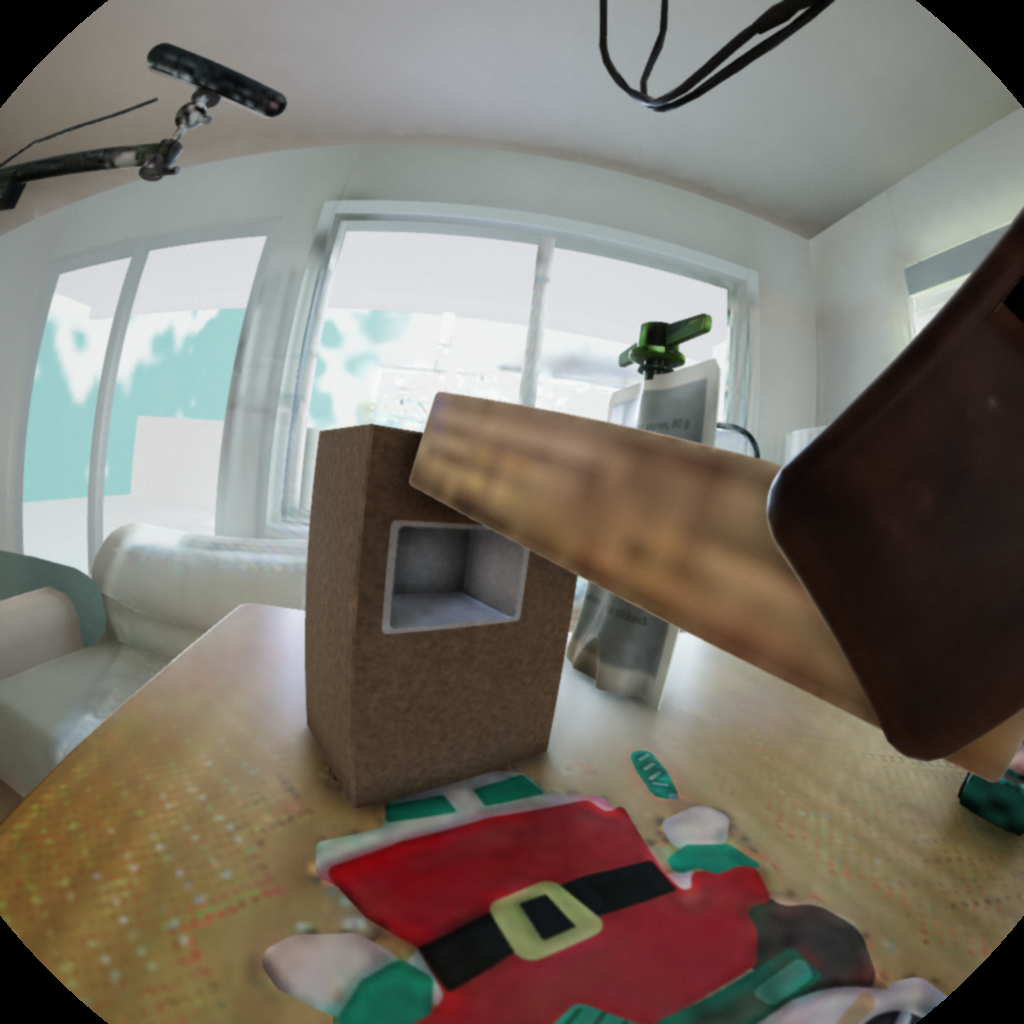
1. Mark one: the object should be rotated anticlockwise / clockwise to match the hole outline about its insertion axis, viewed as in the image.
anticlockwise
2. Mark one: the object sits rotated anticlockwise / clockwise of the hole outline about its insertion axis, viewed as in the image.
clockwise
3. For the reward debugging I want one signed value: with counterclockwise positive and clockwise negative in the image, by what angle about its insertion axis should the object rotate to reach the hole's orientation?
5°
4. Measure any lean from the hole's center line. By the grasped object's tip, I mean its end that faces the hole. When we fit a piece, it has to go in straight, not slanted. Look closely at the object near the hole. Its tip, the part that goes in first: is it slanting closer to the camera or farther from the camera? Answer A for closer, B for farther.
A
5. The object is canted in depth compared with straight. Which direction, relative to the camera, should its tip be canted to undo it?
Away from the camera
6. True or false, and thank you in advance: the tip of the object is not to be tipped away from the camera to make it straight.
False
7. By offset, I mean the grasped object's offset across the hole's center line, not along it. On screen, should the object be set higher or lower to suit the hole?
lower
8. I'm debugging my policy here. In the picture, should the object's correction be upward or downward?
Downward
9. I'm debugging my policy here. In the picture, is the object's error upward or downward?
Upward
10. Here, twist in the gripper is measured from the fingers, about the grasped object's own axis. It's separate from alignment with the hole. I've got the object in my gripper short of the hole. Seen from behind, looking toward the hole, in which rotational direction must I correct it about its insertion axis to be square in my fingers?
Counter-clockwise
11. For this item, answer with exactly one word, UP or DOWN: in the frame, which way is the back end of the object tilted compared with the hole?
DOWN
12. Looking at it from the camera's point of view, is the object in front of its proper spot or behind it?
front
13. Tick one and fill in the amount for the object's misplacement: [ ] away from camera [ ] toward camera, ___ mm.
Toward camera, 4.6 mm
